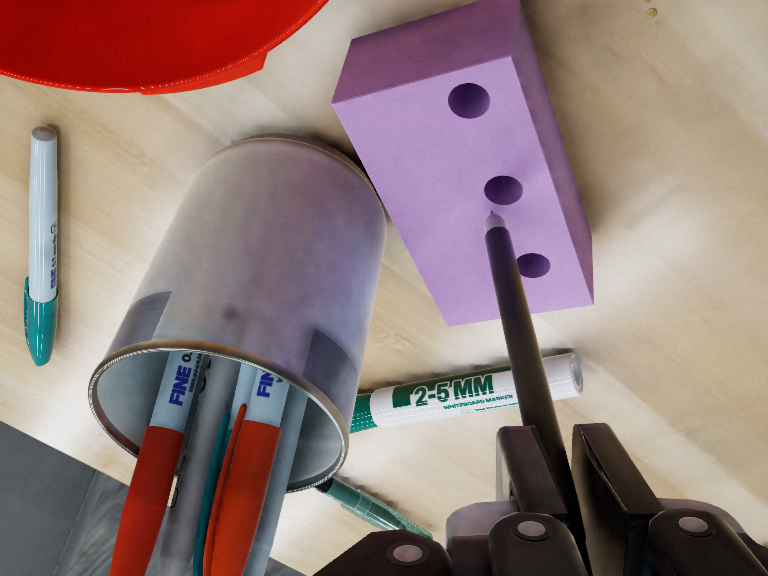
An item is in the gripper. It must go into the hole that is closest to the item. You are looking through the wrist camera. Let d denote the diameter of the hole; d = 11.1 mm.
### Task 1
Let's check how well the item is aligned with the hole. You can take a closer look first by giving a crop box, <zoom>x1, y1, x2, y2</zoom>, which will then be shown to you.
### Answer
<zoom>380, 140, 560, 320</zoom>
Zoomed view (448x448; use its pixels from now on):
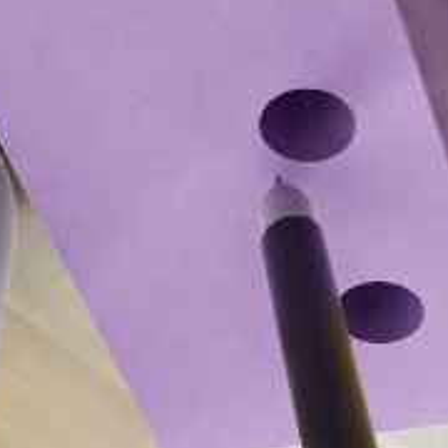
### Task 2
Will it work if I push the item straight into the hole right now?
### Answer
Not yet. Swing the item's rear end 9.1 degrees left and 12.8 degrees to the far side, pivoting on its leading end. Move the item 0.30 cm right and 0.76 cm to the near side. Then push it straight in.
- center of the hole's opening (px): x=307, y=125
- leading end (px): x=277, y=177
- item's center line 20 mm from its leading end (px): x=298, y=266
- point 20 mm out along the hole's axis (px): x=298, y=245
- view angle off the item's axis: 30.3 degrees
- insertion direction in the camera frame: [0.14, -0.73, 0.67]
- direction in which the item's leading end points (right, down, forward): [-0.01, -0.57, 0.82]
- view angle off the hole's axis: 40.5 degrees
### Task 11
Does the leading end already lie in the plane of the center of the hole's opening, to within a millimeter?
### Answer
yes
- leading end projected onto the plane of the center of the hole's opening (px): x=277, y=173
